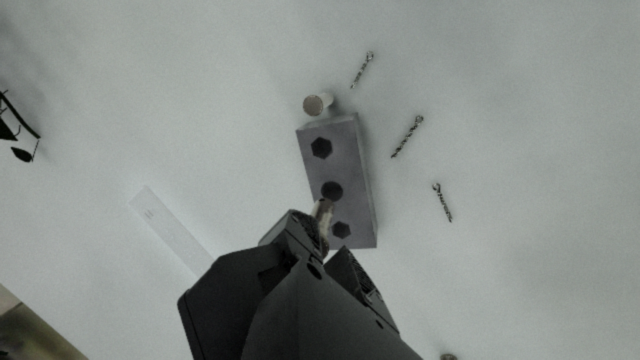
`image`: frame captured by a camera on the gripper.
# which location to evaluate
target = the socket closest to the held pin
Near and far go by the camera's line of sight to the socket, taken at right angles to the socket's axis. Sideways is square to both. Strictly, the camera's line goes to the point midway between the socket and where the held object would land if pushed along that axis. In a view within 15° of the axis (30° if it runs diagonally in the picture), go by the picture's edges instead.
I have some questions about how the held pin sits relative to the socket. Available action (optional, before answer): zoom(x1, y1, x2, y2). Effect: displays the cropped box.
zoom(270, 140, 370, 240)
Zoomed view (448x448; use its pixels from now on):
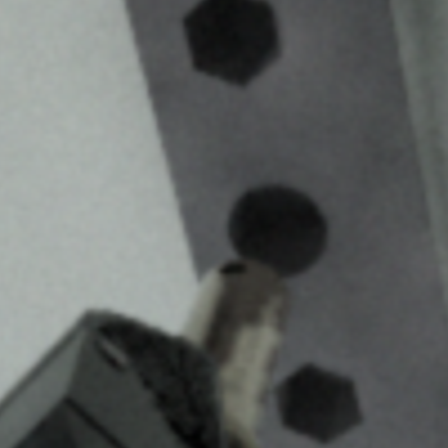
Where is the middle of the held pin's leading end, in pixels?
(245, 301)
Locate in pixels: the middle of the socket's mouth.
(277, 231)
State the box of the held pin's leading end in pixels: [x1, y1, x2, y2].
[198, 258, 292, 343]
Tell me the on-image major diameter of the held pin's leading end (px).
95
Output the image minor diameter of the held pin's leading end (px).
84
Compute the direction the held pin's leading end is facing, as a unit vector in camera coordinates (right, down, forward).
[0.18, -0.34, 0.92]
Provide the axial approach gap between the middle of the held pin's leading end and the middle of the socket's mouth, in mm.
37.2
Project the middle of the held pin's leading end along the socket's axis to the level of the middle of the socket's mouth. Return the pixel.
(278, 226)
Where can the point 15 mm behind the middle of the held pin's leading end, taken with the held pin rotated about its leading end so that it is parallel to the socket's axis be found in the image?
(228, 338)
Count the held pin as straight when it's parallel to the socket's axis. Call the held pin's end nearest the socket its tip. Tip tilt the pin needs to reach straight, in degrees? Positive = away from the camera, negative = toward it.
-4°
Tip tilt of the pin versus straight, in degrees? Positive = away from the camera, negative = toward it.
+4°
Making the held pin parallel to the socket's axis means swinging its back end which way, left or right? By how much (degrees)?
2° left
